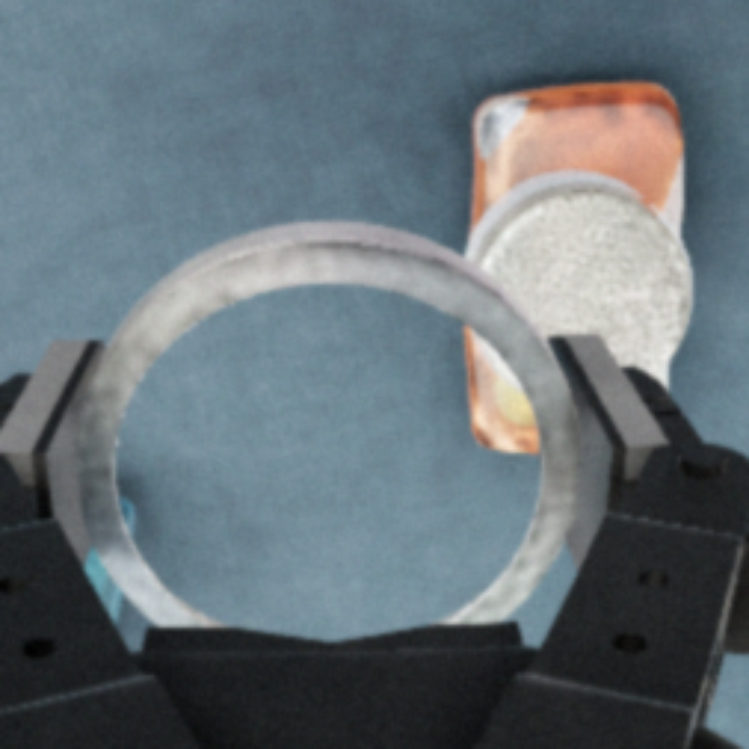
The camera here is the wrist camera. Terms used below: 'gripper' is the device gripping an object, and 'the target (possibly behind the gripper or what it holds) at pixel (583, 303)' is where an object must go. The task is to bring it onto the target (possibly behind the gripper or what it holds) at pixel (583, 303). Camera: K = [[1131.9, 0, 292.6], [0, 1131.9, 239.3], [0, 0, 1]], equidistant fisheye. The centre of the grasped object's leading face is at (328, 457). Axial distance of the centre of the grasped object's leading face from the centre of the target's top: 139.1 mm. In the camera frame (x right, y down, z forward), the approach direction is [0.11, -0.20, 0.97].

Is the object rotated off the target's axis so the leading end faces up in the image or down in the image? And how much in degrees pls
Up, 5.1 deg

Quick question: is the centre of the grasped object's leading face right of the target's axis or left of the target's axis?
Left

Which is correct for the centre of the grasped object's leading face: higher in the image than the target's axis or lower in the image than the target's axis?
Higher

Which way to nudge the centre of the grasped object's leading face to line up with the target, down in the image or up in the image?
Down

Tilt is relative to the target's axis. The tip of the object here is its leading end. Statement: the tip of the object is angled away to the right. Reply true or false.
false
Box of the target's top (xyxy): [472, 193, 691, 408]
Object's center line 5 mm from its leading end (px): (328, 476)
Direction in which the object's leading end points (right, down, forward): [0.02, -0.29, 0.96]
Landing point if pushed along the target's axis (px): (374, 237)
